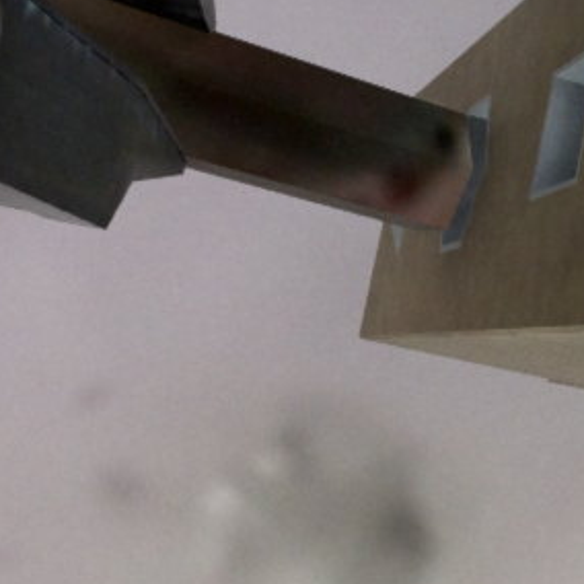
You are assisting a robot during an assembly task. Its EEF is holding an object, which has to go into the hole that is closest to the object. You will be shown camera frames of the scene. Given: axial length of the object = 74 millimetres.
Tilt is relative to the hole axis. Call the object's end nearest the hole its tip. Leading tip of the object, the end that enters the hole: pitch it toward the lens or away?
Toward the lens
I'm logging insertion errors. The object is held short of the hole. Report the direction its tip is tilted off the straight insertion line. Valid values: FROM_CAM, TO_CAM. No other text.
FROM_CAM
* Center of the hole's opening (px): [464, 175]
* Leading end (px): [442, 173]
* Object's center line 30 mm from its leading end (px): [195, 109]
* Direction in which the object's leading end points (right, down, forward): [0.85, 0.21, 0.49]
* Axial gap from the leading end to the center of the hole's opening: 2.6 mm
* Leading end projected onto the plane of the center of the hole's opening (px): [463, 179]
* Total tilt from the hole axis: 15 deg
